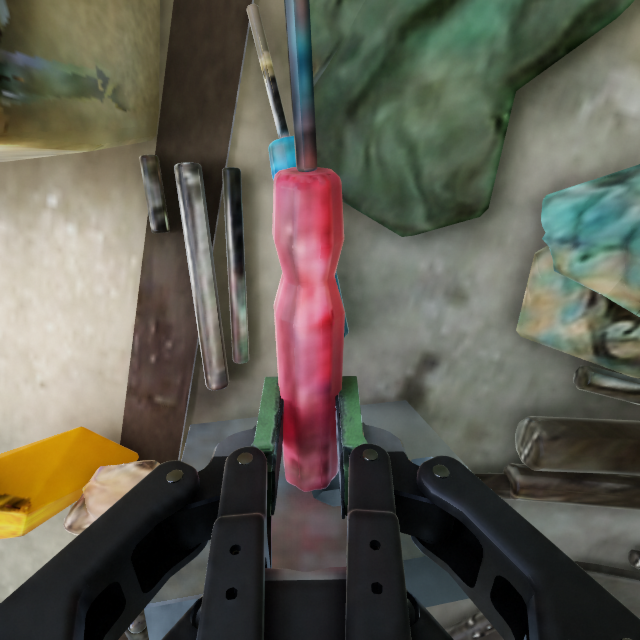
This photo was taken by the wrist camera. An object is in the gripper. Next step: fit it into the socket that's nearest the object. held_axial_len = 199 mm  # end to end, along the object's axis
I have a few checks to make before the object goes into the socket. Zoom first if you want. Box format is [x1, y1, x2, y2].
[160, 310, 440, 590]
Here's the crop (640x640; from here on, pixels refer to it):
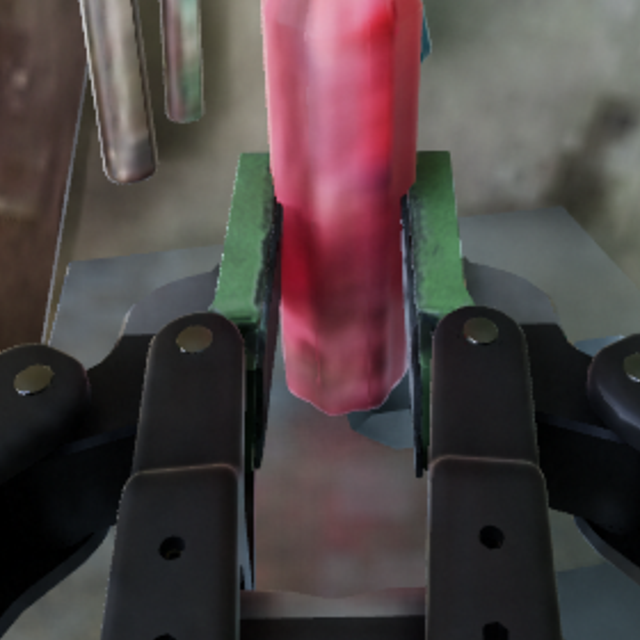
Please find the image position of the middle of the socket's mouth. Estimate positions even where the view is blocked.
[408, 403]
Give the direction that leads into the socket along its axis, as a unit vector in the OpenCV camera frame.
[0.03, 0.97, 0.24]
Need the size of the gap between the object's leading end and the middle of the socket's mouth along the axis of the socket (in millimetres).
7.8
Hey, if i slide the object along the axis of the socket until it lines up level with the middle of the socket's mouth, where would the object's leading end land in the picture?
[346, 404]
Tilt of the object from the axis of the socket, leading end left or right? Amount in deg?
1° left
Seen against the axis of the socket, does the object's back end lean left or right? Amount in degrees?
1° right
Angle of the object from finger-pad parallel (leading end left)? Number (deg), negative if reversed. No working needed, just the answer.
0
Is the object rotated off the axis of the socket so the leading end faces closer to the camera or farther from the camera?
Farther
